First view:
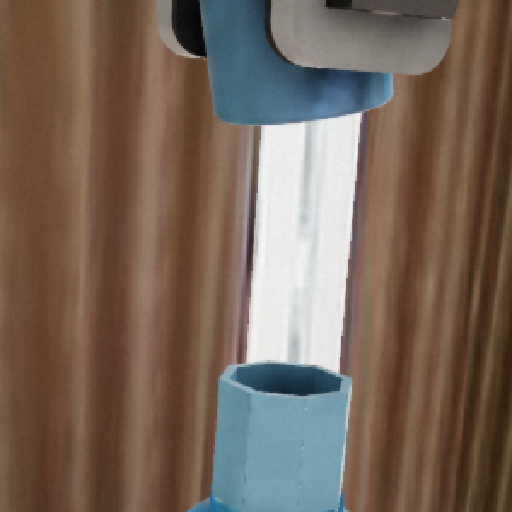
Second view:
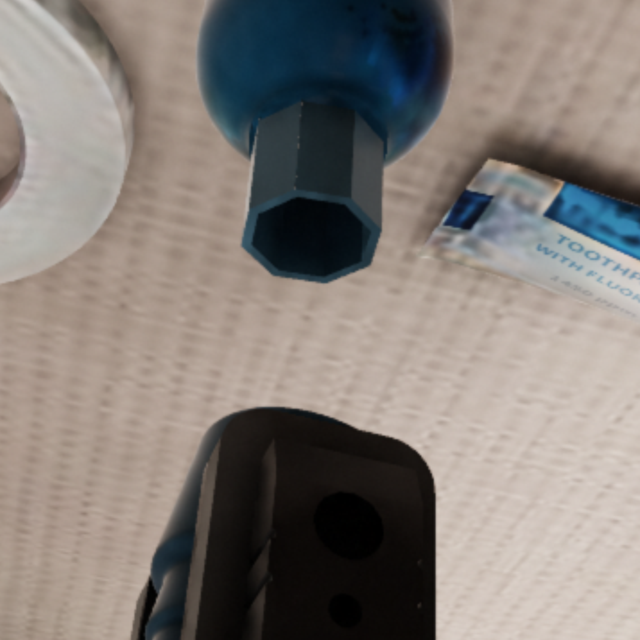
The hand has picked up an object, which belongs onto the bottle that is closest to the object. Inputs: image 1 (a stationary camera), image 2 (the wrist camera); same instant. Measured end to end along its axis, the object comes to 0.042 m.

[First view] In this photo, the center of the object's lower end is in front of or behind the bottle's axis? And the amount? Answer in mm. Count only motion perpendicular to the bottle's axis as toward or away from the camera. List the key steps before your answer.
The first view: leading end at (304, 109), bottle at (286, 378)
The second view: leading end at (304, 471), bottle at (309, 238)
Let g be the gap along the axis, d the offset away from the first view's camera, and s the offset to the right in the first view
s ≈ -0.5 mm
In the first view it looks 35.6 mm out along the axis: 0.96 g + 0.28 d = 35.6
In the second view it looks 1.5 mm across the axis (right is positive): 0.72 d + 0.69 s = 1.5
Solving: g = 36.3 mm, d = 2.6 mm
=> Behind, 2.6 mm
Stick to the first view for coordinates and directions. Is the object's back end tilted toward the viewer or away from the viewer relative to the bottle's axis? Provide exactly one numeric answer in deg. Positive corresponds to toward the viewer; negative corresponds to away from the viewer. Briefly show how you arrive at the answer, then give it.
If it were straight, the object would be seen about 88° from end-on
It's seen about 82° from end-on
Its back end leans 88 - 82 = 6° toward the viewer, so its leading end points away from the viewer
=> 6
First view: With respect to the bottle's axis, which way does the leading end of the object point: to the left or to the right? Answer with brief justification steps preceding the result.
Leading end at (304, 109)
10 mm back along its center line: (295, 31)
If it were straight, that would be at (310, 30)
The difference has a component of 14.4 px to the left
At about 7.72 px/mm, that's 14.4 / 7.72 = 1.9 mm
Its back end leans asin(1.9 / 10) = 11° that way, so its leading end points to the right
=> Right
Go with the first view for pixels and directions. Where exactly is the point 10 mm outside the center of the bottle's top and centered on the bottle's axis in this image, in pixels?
(292, 307)
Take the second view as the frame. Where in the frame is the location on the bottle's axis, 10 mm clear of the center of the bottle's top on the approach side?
(304, 298)
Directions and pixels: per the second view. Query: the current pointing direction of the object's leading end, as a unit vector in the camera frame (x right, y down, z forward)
[0.24, -0.65, 0.73]
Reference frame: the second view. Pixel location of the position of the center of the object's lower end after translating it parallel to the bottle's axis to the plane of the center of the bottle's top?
(322, 228)
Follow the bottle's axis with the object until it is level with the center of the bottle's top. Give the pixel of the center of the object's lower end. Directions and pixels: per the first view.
(283, 372)
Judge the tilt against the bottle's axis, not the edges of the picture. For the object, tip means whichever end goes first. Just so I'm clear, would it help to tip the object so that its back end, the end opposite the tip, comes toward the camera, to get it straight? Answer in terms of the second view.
No
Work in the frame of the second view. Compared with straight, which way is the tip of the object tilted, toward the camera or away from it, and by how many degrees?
Away from the camera, 4°
